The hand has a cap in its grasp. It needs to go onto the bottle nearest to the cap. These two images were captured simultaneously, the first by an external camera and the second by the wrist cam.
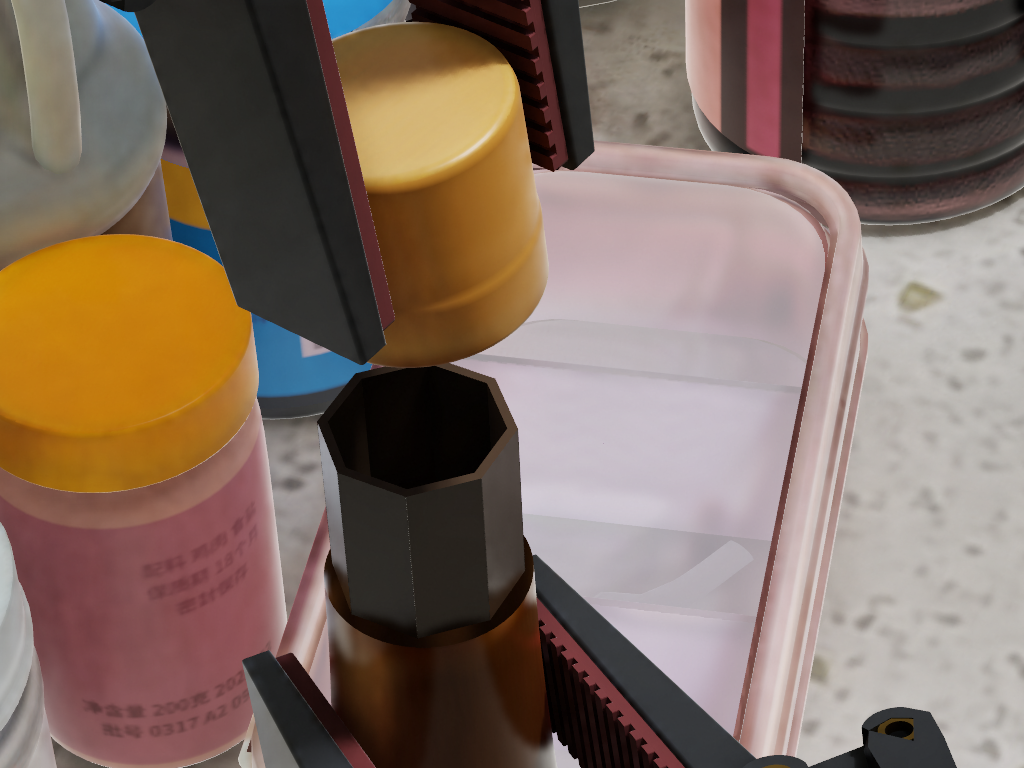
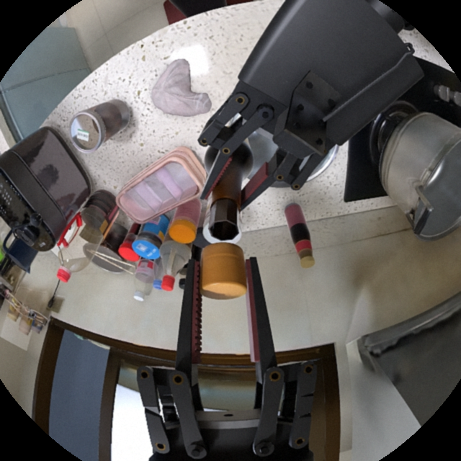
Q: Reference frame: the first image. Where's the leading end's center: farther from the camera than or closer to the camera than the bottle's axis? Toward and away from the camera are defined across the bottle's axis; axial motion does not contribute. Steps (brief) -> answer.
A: The first image: leading end at [428, 284], bottle at [416, 424]
The second image: leading end at [222, 254], bottle at [223, 231]
Let g be the gap along the axis, d the offset away from the first image's camera, and s the offset to the right in the first image
s ≈ 3.1 mm
In the first image it looks 18.6 mm out along the axis: 0.72 g + 0.69 d = 18.6
In the second image it looks 0.3 mm across the axis (right is positive): -0.67 d - 0.74 s = 0.3
Solving: g = 29.5 mm, d = -3.9 mm
Answer: Closer
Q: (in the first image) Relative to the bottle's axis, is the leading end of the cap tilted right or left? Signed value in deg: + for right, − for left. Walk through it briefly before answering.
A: Leading end at [428, 284]
30 mm back along its center line: [390, 112]
If it were straight, that would be at [414, 109]
The difference has a component of 24.2 px left
At about 7.79 px/mm, that's 24.2 / 7.79 = 3.1 mm
Its tail end leans asin(3.1 / 30) = 6° that way, so its leading end points right
Answer: +6
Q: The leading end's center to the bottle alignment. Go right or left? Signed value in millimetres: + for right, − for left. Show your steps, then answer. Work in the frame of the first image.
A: Leading end at [428, 284], bottle at [416, 424]
Gap along the axis ≈ 29.3 mm
Pushed straight on, it lands at [440, 441]
Its miss has a component of 22.0 px right
Scale that way ≈ 7.12 px/mm
Offset = 22.0 / 7.12 = 3.1 mm
Answer: -3.1
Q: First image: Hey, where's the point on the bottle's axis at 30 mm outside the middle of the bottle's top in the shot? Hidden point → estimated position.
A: [403, 263]
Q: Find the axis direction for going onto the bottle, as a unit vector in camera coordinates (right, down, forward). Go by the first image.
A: [0.04, 0.73, 0.68]
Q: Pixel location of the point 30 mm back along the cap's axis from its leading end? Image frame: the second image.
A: [223, 290]
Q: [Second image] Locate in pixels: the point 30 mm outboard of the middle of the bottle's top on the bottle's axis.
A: [221, 258]
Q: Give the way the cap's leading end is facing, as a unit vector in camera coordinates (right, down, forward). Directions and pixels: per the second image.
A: [-0.05, -0.77, 0.63]
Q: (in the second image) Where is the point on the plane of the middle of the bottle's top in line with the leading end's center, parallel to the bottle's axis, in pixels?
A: [224, 227]
